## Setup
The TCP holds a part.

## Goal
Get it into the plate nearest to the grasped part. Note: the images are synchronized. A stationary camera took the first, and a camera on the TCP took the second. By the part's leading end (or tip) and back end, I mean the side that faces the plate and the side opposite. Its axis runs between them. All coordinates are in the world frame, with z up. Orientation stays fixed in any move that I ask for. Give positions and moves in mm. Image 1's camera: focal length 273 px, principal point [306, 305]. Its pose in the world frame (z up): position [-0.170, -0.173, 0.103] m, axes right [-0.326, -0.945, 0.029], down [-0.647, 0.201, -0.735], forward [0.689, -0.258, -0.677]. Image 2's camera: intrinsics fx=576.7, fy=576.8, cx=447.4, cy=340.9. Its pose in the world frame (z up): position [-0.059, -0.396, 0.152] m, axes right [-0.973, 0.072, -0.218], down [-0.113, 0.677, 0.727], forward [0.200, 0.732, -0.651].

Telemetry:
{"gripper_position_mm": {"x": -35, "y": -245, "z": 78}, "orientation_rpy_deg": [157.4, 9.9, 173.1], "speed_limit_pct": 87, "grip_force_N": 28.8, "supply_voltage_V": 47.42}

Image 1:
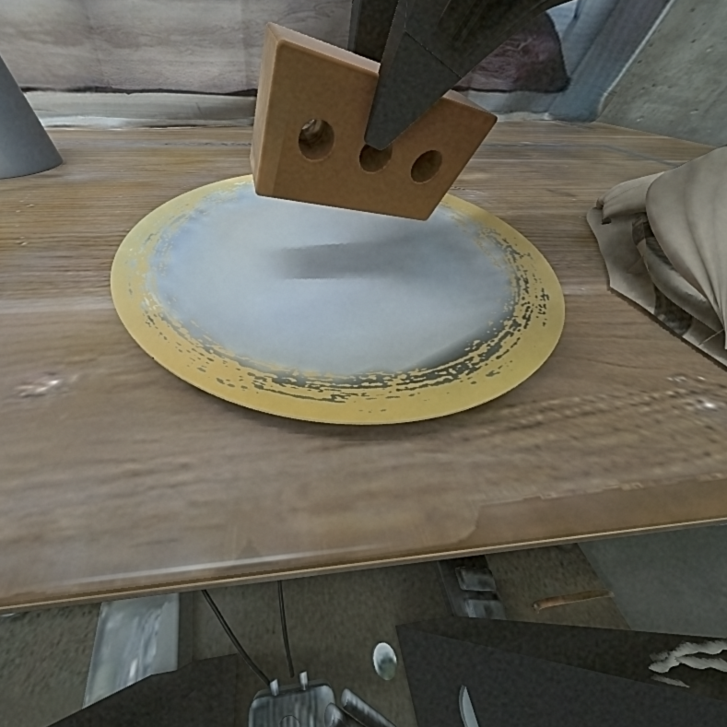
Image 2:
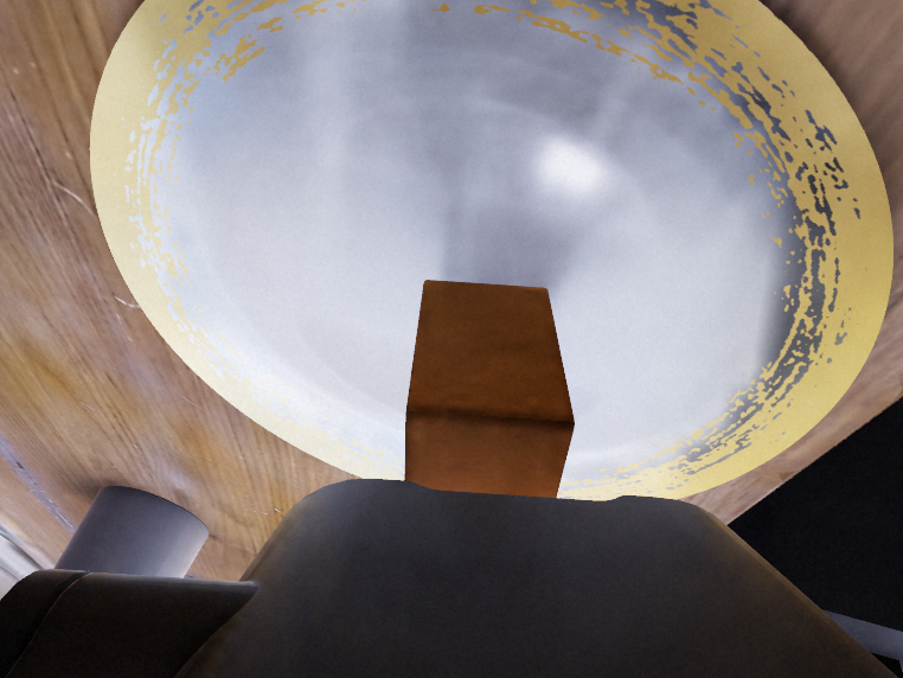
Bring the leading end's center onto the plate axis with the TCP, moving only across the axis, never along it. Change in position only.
{"x": 13, "y": -2, "z": 0}
